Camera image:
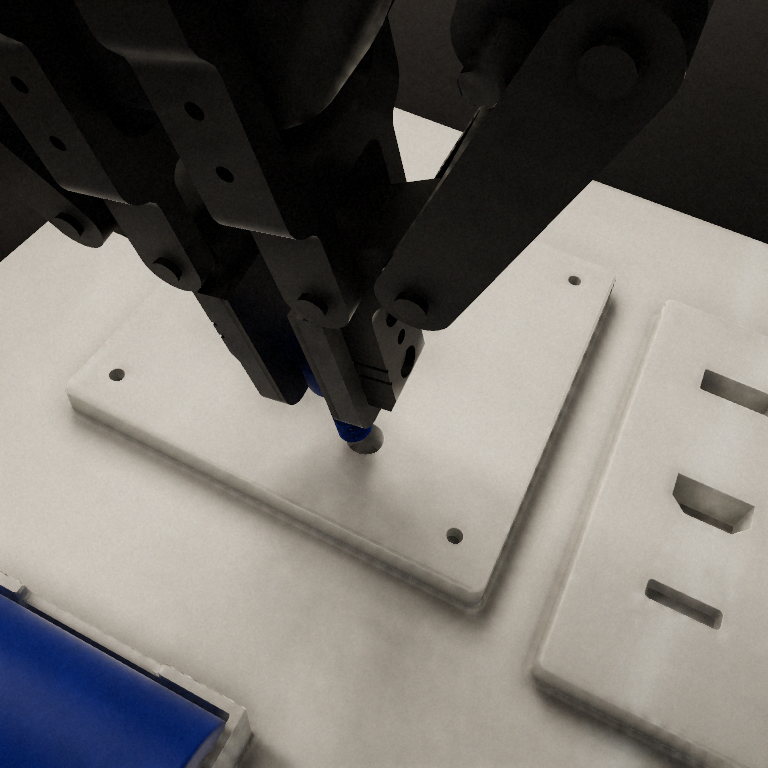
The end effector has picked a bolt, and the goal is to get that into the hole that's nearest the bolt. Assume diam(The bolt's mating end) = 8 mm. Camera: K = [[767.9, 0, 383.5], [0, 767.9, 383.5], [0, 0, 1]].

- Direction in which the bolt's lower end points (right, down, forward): [0.17, 0.61, 0.78]
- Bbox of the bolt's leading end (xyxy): [338, 414, 372, 443]
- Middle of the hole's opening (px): (365, 437)

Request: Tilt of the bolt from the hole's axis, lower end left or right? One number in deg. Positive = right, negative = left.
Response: +15

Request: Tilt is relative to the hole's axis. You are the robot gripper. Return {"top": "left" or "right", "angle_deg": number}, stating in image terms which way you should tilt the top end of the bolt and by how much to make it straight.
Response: {"top": "right", "angle_deg": 15}
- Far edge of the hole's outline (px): (366, 422)
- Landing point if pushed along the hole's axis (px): (354, 439)

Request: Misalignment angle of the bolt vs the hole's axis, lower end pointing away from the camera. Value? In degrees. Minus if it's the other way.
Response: -1

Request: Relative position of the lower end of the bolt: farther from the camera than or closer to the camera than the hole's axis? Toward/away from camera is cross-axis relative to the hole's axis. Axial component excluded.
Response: Closer

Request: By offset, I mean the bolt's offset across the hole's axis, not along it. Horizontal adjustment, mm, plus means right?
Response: 3 mm

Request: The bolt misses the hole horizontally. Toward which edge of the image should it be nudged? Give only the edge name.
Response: right
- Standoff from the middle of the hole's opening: 5 mm
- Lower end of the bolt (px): (355, 428)
